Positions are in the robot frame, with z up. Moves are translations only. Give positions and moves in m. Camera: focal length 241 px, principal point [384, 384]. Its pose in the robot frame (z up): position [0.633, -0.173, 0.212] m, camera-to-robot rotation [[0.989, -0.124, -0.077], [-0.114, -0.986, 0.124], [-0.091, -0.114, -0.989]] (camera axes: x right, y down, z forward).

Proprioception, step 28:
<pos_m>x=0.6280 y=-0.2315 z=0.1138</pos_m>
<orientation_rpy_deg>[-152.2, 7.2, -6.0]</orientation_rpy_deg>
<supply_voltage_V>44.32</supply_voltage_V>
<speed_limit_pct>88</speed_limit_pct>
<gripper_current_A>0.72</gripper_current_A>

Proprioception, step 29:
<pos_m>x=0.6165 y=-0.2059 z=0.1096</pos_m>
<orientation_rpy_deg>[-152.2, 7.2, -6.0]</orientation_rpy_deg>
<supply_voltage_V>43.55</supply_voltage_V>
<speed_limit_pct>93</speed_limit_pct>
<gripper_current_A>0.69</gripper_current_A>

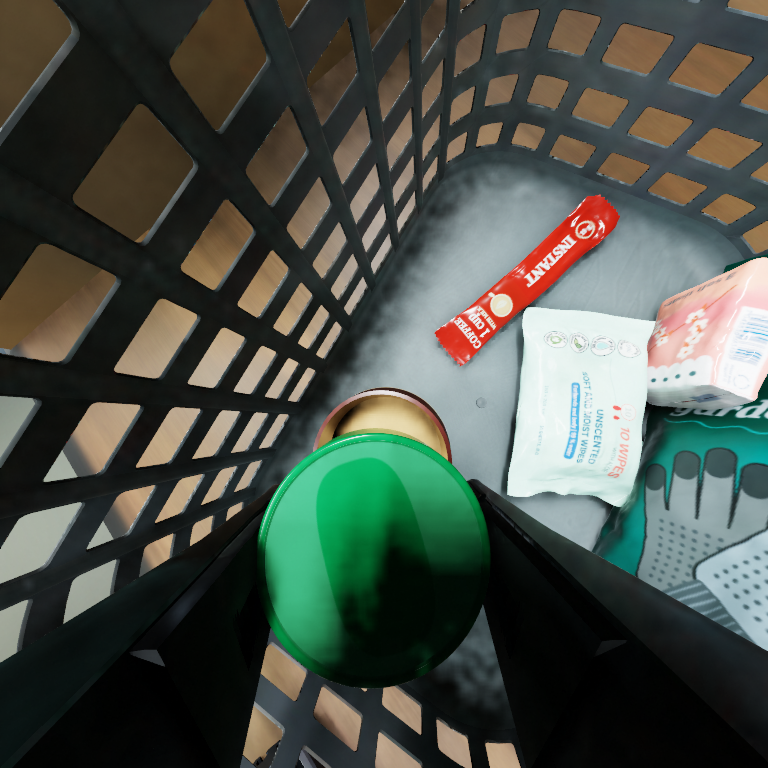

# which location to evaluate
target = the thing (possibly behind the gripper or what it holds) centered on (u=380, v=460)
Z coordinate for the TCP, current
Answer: 0.1096 m
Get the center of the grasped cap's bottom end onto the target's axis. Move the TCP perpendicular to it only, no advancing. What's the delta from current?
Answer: x=0.0029 y=0.0193 z=0.0000
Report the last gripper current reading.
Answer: 0.69 A
